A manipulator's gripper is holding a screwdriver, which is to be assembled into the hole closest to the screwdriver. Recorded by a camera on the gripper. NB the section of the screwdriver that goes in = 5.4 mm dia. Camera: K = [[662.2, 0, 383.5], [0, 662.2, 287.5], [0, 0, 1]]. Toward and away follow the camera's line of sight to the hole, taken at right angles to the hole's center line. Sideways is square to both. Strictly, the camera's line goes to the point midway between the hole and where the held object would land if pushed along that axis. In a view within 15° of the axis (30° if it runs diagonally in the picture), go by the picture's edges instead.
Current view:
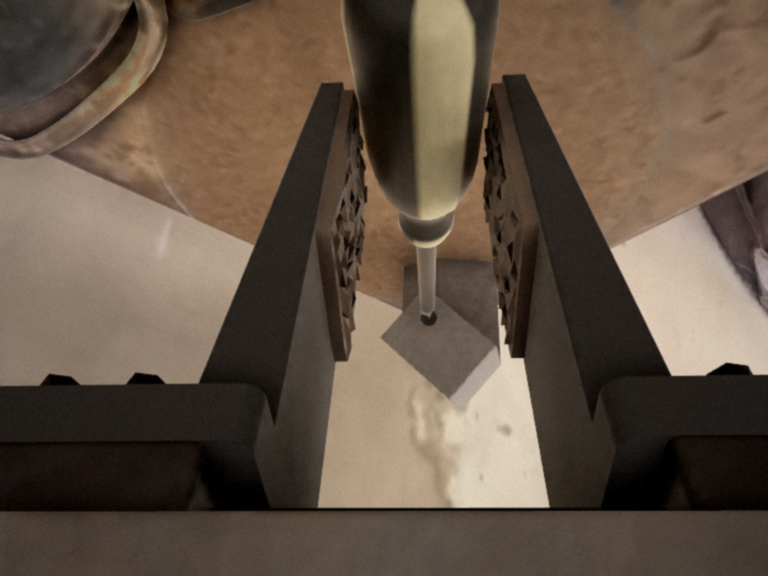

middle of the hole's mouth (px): (428, 317)
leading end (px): (427, 314)
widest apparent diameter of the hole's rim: 17 px
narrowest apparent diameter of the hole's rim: 16 px
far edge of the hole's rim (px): (424, 310)
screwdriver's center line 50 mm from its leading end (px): (427, 276)
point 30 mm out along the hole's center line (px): (417, 298)
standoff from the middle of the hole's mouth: 6.8 mm
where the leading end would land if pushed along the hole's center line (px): (429, 318)
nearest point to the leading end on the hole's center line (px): (426, 313)
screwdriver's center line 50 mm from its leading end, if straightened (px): (405, 278)

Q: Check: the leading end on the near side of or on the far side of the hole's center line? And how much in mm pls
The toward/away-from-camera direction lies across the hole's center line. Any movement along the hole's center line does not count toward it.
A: near side, 0.5 mm

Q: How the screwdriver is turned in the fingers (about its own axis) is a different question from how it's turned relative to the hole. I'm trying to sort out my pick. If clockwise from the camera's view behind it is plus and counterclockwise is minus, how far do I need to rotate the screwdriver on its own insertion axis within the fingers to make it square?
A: -27.5°

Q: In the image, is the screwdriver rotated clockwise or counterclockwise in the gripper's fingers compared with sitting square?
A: clockwise

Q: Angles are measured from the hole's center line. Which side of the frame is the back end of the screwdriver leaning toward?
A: Right

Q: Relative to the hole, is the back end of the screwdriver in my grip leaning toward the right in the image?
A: Yes
